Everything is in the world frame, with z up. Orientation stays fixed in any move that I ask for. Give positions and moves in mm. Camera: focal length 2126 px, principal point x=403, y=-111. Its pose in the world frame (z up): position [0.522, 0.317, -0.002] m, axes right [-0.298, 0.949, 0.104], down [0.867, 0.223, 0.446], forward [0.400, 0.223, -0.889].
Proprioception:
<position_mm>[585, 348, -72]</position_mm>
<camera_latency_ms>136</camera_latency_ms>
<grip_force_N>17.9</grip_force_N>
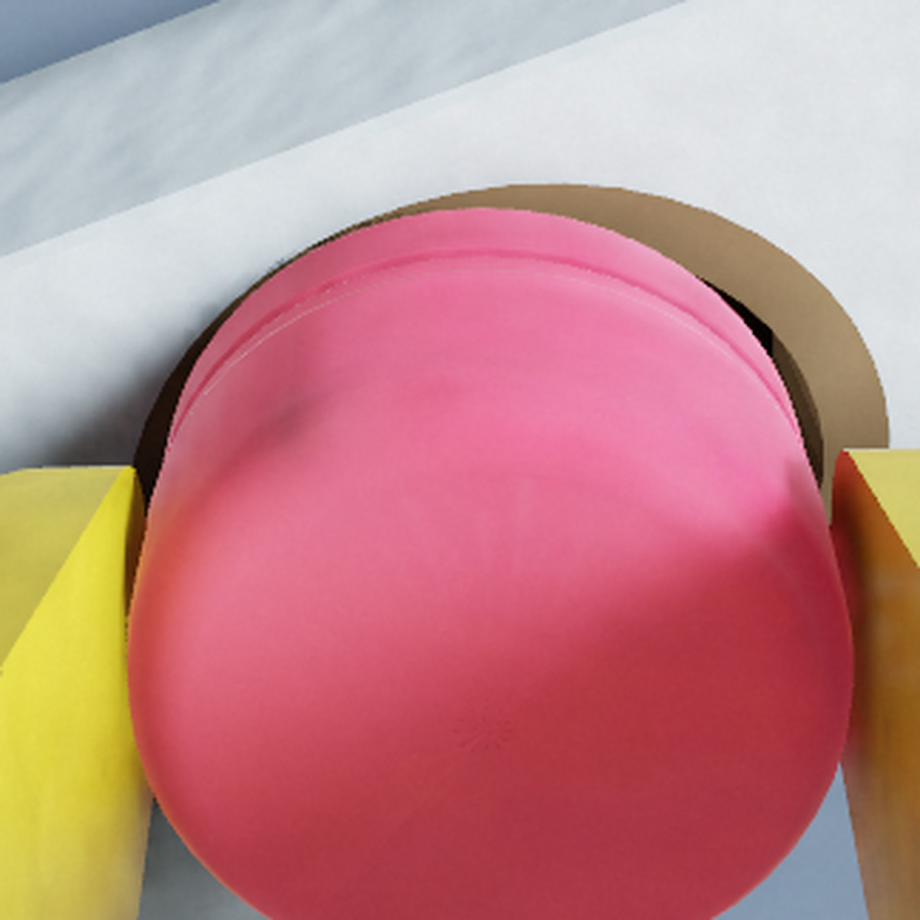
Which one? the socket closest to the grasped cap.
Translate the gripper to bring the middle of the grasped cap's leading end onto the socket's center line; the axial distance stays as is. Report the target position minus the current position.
[3, 3, 0]
